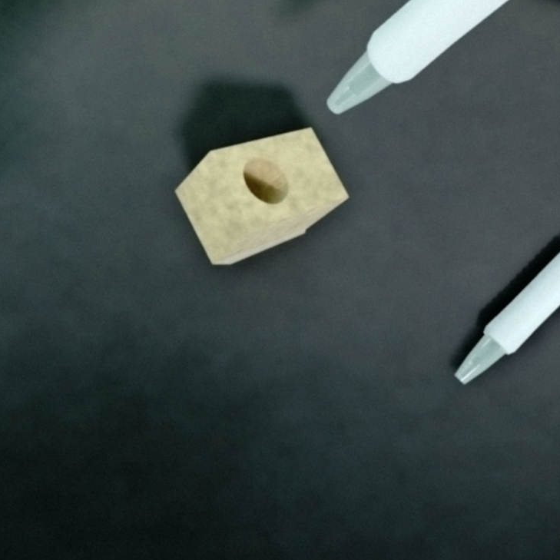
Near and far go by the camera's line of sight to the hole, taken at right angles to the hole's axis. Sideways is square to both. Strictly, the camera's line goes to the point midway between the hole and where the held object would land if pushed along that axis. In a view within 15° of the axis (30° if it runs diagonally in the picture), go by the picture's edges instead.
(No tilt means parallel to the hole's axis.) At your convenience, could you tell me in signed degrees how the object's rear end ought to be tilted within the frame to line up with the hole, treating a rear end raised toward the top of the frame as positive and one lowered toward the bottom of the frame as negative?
+2°
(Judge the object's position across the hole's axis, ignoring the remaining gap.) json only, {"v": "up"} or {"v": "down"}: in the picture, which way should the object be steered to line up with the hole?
{"v": "down"}
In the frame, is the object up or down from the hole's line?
It's up from the line in the frame.
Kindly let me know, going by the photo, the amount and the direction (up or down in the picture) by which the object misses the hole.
Up, 2 mm
